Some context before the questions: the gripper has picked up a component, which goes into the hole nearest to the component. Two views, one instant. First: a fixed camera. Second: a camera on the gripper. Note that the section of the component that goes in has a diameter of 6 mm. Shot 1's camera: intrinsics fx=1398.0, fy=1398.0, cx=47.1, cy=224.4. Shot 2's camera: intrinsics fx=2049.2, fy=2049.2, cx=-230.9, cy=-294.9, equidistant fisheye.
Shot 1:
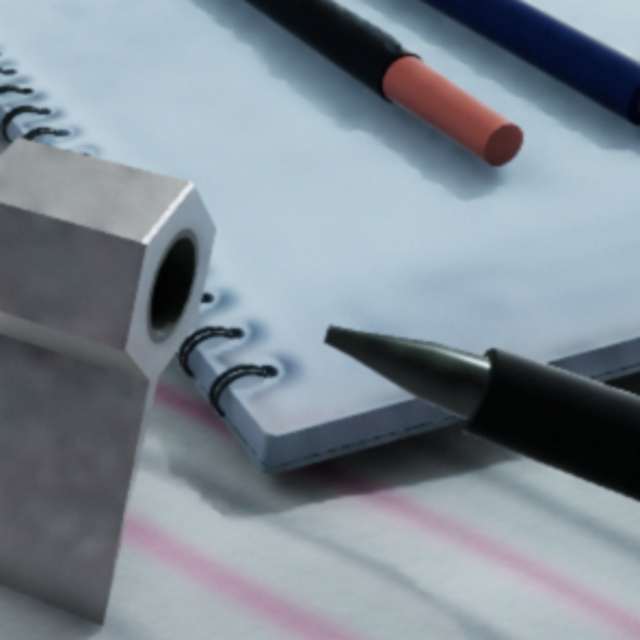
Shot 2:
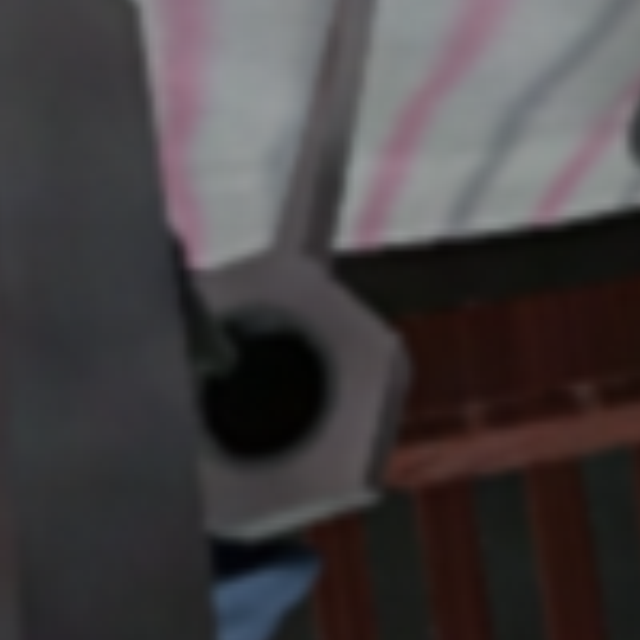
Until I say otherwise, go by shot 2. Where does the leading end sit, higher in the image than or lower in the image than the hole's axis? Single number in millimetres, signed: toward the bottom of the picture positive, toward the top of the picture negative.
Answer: -0.3

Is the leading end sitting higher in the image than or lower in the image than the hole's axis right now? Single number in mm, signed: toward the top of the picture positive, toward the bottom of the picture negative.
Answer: 0.3

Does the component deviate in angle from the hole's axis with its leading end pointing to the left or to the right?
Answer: right

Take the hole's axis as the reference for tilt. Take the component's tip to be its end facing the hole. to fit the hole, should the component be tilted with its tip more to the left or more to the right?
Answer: left

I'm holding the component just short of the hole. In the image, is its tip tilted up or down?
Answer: Down
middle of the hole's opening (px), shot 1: [173, 286]
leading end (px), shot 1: [326, 333]
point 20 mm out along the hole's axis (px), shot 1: [349, 338]
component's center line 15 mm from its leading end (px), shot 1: [466, 385]
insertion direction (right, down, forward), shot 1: [-0.86, -0.25, 0.44]
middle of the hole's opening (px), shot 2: [253, 387]
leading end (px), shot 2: [223, 360]
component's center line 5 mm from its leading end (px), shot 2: [193, 338]
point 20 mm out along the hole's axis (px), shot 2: [218, 361]
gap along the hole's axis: 17.6 mm
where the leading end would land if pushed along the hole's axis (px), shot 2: [253, 383]
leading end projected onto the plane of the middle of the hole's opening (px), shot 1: [173, 288]

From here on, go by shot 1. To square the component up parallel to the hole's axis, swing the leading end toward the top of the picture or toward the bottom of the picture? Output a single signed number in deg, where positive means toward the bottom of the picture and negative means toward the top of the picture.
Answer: 4

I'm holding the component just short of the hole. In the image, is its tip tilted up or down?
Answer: Up
